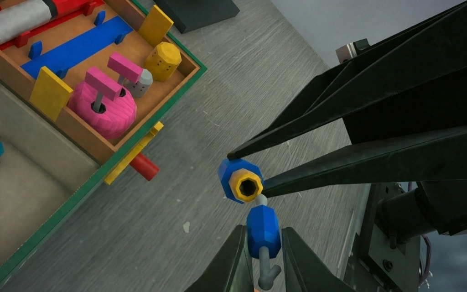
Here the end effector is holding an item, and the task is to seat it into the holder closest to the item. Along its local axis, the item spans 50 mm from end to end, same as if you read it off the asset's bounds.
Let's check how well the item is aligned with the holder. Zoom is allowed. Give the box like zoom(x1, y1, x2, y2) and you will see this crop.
zoom(220, 150, 320, 250)
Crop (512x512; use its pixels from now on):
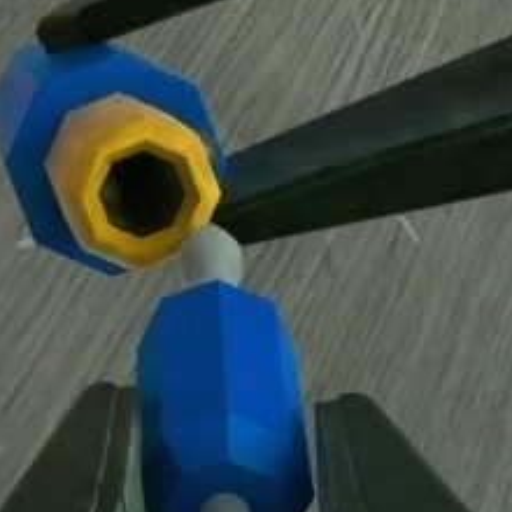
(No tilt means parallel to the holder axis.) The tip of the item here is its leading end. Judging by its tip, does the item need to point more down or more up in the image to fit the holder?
down
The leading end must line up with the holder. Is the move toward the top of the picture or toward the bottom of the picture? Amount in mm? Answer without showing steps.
Up, 2.5 mm
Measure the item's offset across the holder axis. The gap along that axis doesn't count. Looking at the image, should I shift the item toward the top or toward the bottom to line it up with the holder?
Shift it toward the top of the image.
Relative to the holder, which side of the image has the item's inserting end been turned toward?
Right
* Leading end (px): (208,233)
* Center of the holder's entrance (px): (144,195)
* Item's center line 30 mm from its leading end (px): (221,462)
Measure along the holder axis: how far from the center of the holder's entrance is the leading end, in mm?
Can't tell exactly from nearly end-on: probably 0 to 11 mm. A side view would settle it.
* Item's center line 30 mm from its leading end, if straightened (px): (287,340)
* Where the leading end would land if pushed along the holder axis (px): (205,229)
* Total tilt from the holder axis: 15 deg
